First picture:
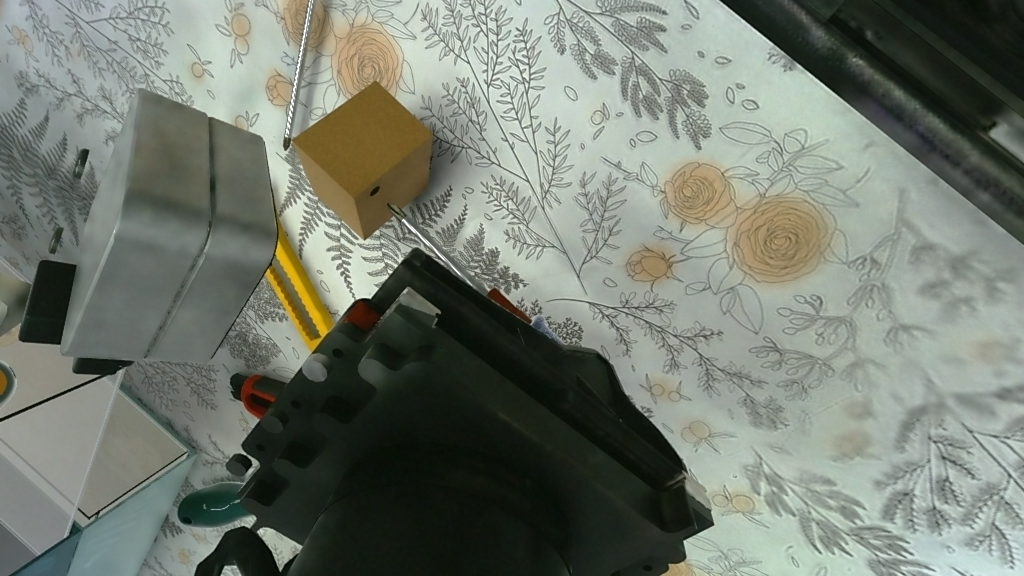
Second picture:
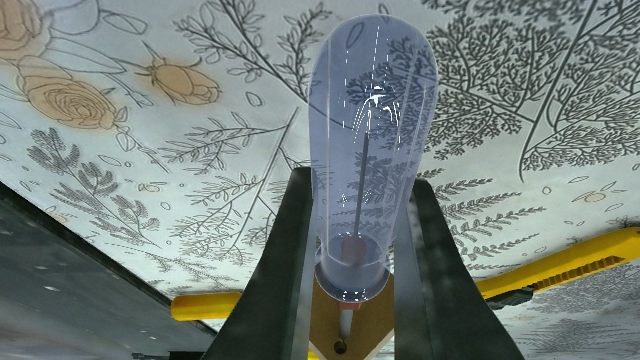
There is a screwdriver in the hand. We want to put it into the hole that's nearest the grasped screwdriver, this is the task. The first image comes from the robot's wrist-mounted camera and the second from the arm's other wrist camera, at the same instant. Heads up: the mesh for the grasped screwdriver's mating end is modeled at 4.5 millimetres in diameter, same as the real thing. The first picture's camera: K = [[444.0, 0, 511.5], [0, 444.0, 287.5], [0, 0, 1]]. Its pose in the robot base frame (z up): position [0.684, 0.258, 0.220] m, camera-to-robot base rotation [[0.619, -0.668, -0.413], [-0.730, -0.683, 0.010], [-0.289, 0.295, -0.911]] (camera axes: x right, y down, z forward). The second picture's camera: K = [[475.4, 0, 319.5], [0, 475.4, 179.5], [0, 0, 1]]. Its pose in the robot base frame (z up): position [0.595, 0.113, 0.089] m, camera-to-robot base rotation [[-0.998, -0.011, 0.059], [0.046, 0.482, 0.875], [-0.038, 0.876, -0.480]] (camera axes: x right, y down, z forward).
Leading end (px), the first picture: (387, 203)
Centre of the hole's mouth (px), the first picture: (374, 191)
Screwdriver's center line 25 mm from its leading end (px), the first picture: (430, 243)
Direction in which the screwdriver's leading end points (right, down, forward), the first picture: [-0.73, -0.68, -0.06]
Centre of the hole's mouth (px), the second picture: (340, 347)
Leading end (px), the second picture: (343, 339)
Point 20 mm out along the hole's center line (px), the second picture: (339, 338)
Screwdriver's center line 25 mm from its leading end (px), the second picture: (345, 322)
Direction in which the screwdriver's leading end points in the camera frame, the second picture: [0.01, 0.54, 0.84]
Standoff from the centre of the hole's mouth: 6.6 mm
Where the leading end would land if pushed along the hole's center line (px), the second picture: (343, 342)
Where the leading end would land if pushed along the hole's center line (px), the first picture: (376, 193)
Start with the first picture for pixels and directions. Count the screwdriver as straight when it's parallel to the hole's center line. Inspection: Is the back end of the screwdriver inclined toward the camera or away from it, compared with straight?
The back end is inclined 4° away from the camera.
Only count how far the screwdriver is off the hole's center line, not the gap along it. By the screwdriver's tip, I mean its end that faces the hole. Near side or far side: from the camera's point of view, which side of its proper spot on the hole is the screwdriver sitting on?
Far side
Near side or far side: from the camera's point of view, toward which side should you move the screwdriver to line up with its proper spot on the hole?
Near side
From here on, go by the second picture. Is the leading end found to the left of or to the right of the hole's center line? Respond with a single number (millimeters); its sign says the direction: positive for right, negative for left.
1.4
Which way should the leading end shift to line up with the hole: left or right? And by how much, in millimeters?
Left, 1.4 mm
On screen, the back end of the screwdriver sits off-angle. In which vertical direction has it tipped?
Up
